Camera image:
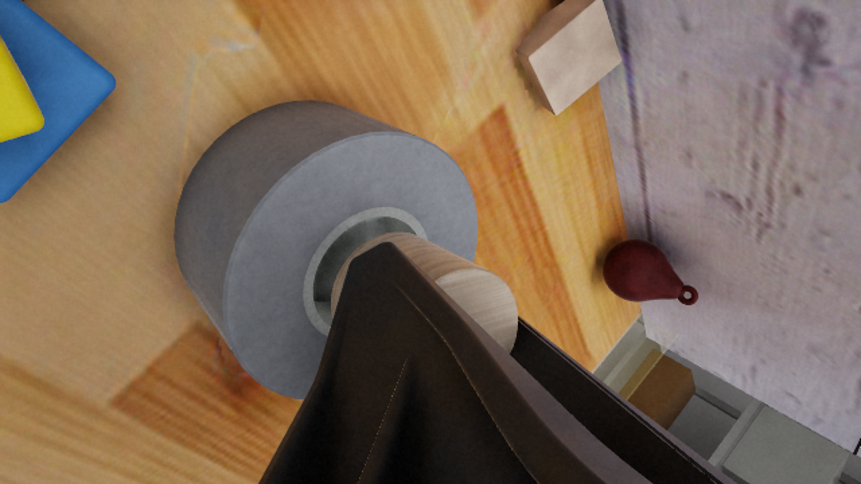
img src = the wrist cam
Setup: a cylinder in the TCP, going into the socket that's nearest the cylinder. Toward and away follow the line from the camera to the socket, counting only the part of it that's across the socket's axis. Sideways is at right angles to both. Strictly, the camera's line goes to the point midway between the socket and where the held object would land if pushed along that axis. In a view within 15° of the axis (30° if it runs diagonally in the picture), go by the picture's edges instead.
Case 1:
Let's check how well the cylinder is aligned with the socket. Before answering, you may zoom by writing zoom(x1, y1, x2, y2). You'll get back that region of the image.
zoom(250, 150, 480, 380)
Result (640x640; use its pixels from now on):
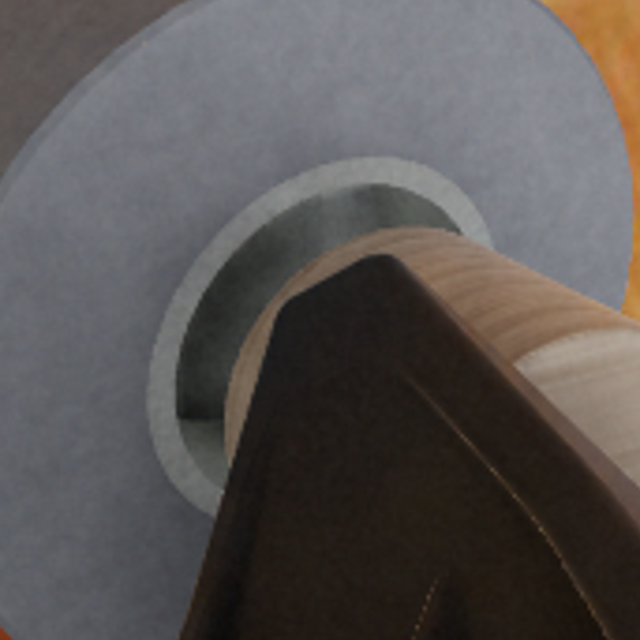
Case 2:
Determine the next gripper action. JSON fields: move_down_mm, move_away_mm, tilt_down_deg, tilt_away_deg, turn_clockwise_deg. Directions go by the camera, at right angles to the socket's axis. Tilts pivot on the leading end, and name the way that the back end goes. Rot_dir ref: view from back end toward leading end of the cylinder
{"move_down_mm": -0.3, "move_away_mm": 0.3, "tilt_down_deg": 2, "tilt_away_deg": 10, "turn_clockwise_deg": 0}
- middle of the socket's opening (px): [336, 350]
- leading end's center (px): [389, 396]
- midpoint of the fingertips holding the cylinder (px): [484, 352]
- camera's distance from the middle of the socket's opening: 13.6 cm
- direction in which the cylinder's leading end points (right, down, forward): [-0.53, -0.26, 0.81]
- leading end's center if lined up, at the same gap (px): [393, 394]
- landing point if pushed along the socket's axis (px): [332, 351]
